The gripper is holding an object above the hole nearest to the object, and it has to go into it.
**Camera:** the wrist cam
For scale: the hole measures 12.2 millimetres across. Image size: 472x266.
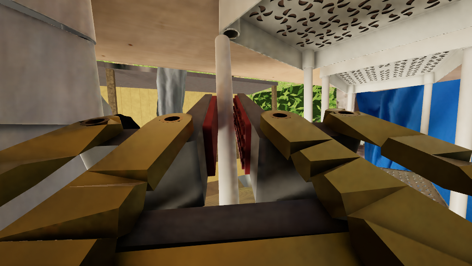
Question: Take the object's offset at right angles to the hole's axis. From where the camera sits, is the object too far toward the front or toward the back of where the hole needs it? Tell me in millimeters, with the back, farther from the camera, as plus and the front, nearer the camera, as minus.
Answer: -4.8 mm
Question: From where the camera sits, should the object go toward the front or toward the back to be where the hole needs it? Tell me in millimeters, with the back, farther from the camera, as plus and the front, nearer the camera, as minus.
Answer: +4.8 mm
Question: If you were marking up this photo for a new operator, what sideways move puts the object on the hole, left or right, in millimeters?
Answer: Right, 7.3 mm
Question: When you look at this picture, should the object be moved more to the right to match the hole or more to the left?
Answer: right
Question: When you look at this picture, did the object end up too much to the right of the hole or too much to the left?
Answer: left
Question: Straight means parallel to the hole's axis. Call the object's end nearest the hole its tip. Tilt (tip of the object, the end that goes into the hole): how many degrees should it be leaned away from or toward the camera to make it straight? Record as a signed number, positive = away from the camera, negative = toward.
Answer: -21°
